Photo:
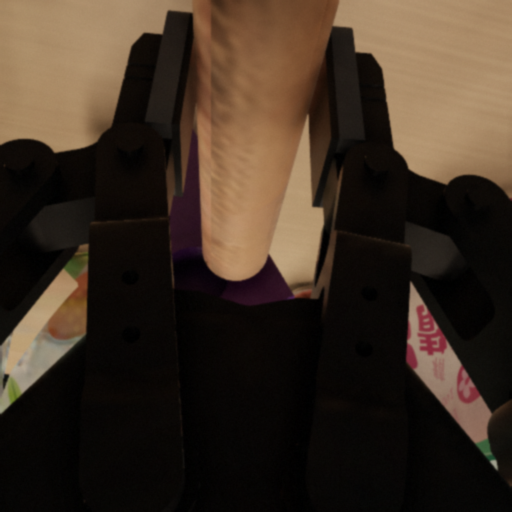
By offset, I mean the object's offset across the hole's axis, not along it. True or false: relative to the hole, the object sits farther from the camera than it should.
True
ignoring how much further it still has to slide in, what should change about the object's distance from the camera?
make it closer
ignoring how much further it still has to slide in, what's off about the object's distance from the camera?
it's too far
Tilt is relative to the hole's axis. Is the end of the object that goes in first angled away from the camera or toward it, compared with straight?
away
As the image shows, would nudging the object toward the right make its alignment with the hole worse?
Yes
